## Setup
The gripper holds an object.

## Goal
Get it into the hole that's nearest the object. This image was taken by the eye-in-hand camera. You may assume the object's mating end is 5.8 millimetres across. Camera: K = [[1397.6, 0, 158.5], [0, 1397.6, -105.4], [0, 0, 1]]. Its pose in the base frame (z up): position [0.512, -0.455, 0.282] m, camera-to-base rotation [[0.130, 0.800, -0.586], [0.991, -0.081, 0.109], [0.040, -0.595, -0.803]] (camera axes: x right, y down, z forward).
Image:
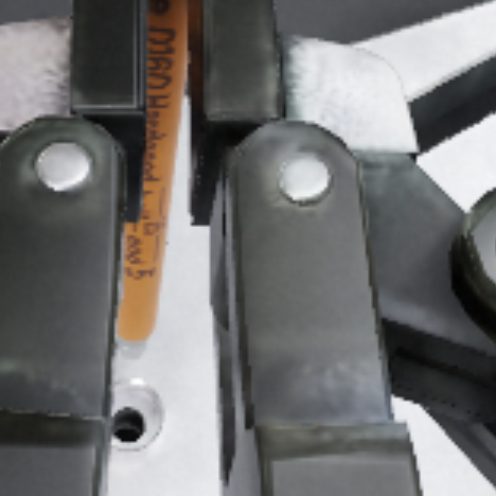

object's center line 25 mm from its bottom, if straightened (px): (135, 296)
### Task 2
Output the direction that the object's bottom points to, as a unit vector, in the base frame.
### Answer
[0.08, -0.02, -1.00]
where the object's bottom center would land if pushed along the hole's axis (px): (128, 386)
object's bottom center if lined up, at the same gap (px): (131, 378)
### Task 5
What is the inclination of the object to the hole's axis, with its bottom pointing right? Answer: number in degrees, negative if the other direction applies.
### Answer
0
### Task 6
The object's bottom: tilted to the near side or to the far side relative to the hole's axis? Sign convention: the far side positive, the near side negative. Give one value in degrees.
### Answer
-5
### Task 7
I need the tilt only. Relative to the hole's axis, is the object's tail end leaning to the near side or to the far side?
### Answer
far side
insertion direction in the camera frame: [-0.04, 0.59, 0.80]
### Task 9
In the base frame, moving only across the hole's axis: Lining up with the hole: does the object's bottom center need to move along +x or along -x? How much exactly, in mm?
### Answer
+x, 5.0 mm
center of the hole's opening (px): (128, 414)
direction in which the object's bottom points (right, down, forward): [-0.05, 0.66, 0.75]
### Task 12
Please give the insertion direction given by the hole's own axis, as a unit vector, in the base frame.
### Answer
[0.00, 0.00, -1.00]
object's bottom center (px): (131, 348)
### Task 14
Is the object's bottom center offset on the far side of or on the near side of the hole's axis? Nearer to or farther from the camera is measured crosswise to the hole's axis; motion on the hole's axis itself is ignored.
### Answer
far side
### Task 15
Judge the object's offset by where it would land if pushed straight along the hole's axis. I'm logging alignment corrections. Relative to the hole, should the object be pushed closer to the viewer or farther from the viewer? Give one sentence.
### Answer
It should be pushed closer to the viewer.
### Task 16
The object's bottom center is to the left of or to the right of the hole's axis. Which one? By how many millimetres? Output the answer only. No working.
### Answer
left, 0.4 mm
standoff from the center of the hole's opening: 21.0 mm
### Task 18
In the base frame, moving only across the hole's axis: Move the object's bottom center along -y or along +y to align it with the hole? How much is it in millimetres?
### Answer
-y, 0.6 mm
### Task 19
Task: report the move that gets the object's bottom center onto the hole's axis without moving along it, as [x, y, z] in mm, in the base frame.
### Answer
[5.0, -0.6, 0.0]
